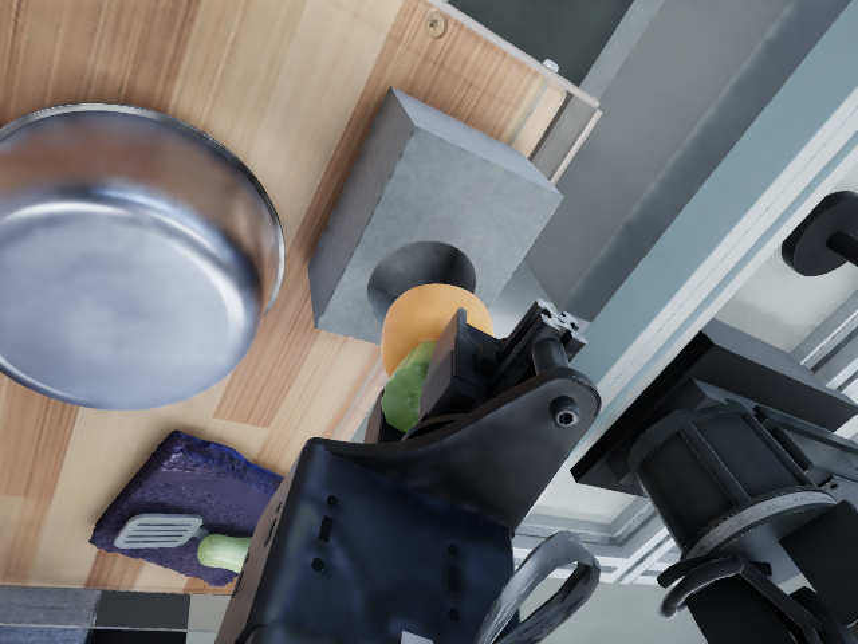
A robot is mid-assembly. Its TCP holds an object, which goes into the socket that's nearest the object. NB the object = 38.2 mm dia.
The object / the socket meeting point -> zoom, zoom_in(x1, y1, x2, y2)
zoom_in(300, 160, 520, 380)
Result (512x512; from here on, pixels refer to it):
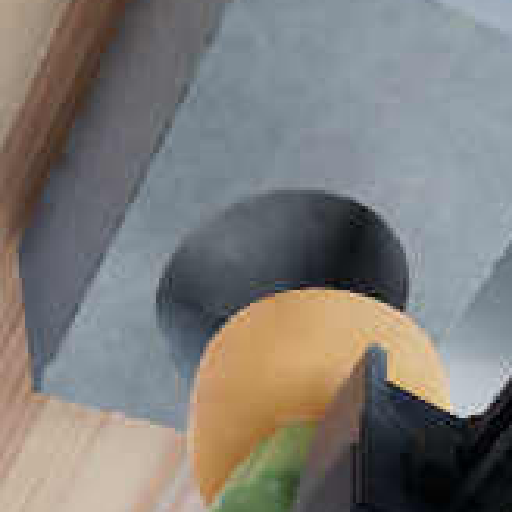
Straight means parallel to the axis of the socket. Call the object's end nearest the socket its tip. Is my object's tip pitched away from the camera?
Yes.
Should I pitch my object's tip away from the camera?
No.
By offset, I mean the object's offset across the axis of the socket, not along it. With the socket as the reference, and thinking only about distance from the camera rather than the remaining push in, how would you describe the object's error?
Closer to the camera than the target
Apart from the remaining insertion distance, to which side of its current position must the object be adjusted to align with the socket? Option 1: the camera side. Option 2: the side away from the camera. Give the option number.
2
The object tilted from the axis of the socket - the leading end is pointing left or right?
Right
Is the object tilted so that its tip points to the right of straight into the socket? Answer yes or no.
yes
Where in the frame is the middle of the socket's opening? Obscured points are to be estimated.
(284, 302)
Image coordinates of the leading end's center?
(320, 393)
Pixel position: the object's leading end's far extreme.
(354, 490)
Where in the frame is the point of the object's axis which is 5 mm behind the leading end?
(320, 411)
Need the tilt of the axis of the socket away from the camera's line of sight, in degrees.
36.6 degrees
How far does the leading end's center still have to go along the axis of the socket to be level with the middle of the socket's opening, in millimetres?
28 mm
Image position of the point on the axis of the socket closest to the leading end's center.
(325, 404)
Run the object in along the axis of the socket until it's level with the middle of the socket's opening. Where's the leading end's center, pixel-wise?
(280, 291)
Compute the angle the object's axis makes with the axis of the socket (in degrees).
15.3 degrees
